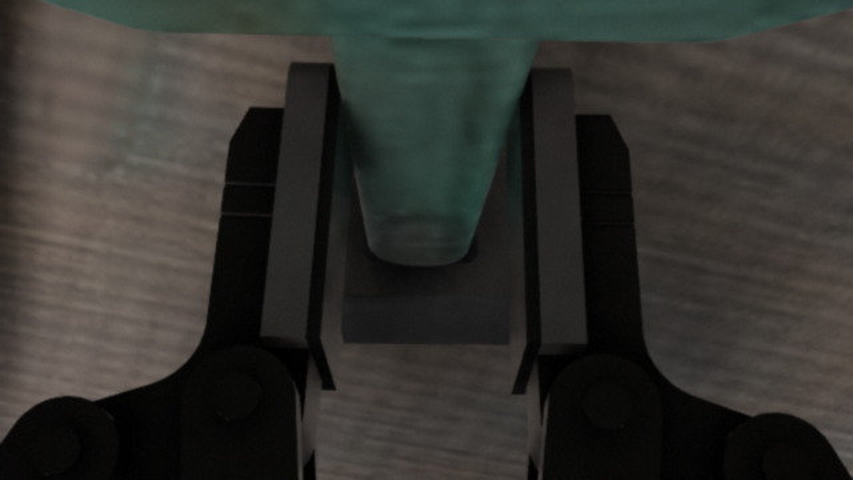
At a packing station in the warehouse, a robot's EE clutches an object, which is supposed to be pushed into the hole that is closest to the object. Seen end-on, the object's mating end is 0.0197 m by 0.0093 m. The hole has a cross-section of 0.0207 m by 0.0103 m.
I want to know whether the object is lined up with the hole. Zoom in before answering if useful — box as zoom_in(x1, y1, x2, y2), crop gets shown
zoom_in(300, 70, 580, 350)
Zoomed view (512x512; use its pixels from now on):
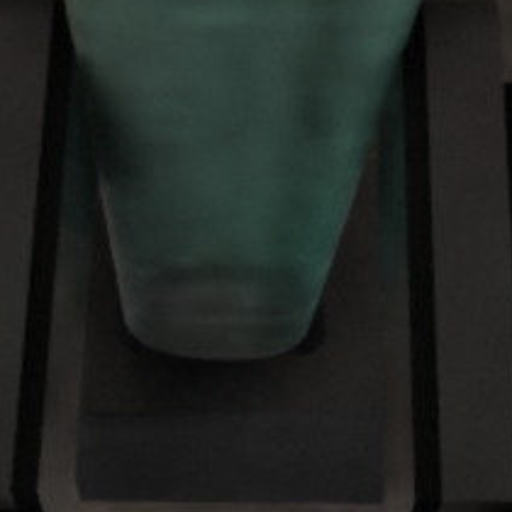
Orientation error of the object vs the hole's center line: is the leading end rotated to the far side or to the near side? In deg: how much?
0°
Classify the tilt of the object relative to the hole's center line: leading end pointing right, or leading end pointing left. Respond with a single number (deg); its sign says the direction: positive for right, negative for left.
-1
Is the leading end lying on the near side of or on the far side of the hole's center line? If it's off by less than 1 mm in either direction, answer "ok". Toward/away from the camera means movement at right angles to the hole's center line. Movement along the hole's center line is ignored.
Near side
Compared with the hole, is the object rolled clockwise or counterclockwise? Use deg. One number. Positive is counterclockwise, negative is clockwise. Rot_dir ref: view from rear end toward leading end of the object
-1
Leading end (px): (218, 320)
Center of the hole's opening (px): (221, 305)
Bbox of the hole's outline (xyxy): [116, 256, 325, 355]
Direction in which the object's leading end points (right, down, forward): [-0.03, 0.34, 0.94]
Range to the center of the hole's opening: 18.7 cm
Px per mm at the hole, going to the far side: 9.4
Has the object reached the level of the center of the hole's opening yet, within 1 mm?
Yes
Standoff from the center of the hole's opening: 0 mm
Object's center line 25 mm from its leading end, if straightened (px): (220, 225)
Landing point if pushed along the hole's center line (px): (218, 321)
